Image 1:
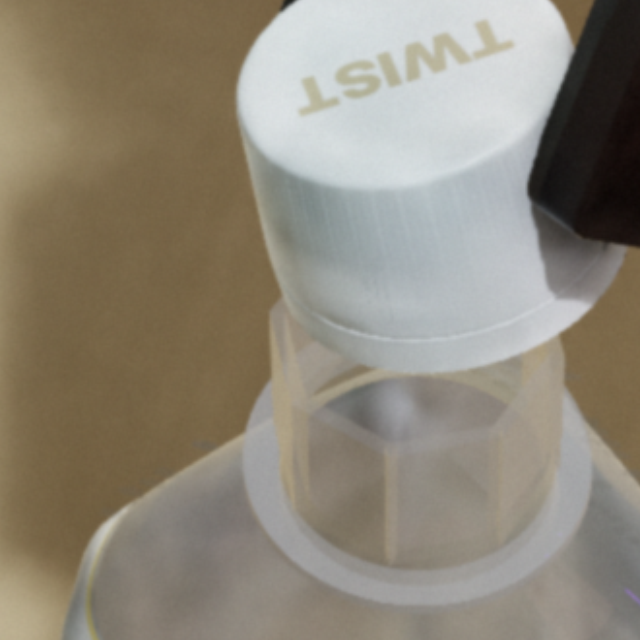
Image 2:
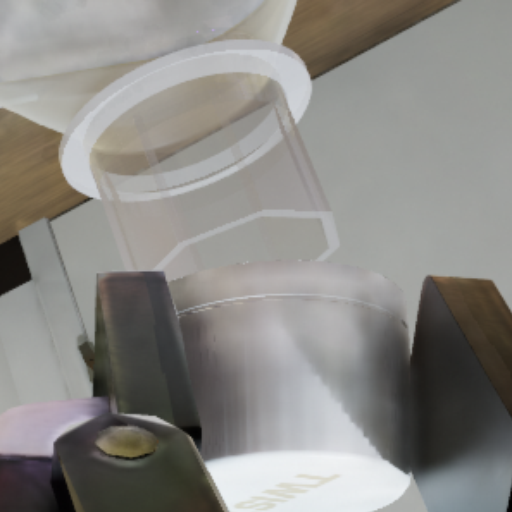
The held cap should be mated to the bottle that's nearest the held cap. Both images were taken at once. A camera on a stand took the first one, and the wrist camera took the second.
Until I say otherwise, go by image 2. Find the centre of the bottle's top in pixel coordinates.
(238, 267)
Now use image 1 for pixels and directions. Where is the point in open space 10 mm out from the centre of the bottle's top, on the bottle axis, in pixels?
(418, 270)
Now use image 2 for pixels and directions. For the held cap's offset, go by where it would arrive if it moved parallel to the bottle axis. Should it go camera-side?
No.
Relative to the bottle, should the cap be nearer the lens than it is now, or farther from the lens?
Farther
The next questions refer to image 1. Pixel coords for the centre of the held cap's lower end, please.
(454, 242)
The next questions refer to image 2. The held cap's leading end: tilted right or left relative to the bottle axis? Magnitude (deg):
15.3° right
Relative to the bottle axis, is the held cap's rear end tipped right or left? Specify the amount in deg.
15.3° left
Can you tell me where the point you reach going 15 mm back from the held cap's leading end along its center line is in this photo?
(272, 439)
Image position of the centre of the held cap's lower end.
(264, 317)
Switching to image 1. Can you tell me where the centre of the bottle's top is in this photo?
(417, 335)
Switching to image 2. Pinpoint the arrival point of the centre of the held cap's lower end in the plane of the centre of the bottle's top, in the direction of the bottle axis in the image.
(238, 249)
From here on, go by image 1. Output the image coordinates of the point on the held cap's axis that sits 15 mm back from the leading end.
(420, 121)
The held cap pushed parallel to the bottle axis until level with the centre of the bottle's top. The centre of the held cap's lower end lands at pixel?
(453, 302)
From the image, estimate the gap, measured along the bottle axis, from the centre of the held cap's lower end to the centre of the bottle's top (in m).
0.0092
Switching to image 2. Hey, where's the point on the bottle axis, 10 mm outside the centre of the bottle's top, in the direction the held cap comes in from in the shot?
(266, 339)
